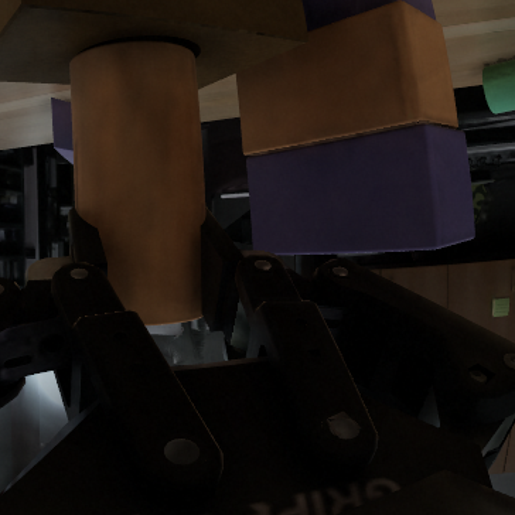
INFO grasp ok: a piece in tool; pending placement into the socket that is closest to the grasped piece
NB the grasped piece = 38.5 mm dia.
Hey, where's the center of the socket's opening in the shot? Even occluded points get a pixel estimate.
(137, 56)
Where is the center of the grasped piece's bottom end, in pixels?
(132, 60)
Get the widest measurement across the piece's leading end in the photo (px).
125 px
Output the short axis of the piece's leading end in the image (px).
37 px
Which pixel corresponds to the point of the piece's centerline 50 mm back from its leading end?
(140, 227)
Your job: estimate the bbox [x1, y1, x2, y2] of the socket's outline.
[74, 35, 200, 74]
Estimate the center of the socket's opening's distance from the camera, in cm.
17.5 cm
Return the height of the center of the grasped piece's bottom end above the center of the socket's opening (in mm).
2 mm
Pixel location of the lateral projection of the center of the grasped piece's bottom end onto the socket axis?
(138, 61)
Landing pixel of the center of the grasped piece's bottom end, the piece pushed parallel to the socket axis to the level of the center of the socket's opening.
(131, 55)
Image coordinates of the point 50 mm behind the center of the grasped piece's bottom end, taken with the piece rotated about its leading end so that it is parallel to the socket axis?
(142, 227)
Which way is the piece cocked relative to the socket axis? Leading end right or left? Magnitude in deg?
right, 1°
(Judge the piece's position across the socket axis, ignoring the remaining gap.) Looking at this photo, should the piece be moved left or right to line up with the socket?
It should be moved right.
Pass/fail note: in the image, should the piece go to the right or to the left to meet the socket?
To the right
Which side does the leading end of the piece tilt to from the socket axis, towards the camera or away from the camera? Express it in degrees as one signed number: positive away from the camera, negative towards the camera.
0
